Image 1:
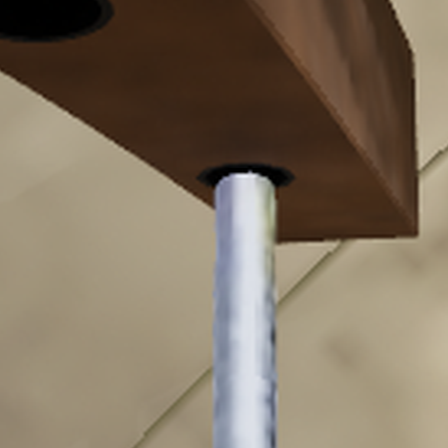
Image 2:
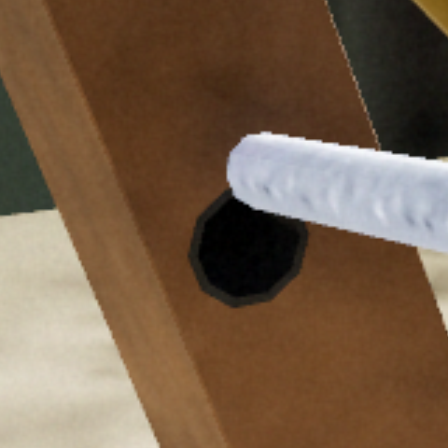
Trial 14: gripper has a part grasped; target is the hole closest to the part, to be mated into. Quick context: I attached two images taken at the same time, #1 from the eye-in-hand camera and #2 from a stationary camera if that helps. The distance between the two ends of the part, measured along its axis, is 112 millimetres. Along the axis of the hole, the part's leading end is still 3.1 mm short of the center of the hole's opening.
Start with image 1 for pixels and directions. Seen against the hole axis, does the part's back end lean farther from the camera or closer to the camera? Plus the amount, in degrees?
11 degrees closer

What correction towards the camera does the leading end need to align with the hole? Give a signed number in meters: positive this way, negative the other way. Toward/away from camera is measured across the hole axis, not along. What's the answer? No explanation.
-0.0076

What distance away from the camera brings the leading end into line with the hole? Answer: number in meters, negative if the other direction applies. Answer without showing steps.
0.0076

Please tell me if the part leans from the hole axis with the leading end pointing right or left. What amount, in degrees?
0 degrees

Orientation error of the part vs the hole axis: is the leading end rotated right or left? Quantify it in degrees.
0 degrees

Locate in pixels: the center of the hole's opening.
(246, 177)

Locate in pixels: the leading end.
(244, 184)

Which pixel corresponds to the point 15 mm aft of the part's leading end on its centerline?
(245, 313)

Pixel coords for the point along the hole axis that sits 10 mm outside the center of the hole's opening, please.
(246, 261)

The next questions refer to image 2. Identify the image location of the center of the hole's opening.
(249, 245)

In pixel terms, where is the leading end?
(258, 170)

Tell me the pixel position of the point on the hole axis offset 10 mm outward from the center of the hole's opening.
(295, 279)

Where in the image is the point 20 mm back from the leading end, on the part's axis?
(355, 189)

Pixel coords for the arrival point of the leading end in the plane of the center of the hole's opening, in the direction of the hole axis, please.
(243, 160)

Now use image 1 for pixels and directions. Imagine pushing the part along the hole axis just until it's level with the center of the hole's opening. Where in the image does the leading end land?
(244, 156)

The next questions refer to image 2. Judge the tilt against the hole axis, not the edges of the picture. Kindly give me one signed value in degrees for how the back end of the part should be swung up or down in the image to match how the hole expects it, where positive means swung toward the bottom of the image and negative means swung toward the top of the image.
+11°

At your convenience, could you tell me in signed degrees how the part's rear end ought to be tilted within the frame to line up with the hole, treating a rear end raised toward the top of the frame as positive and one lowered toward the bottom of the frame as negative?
-11°

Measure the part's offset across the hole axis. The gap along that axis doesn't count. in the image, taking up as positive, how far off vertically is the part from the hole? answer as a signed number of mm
+7.6 mm
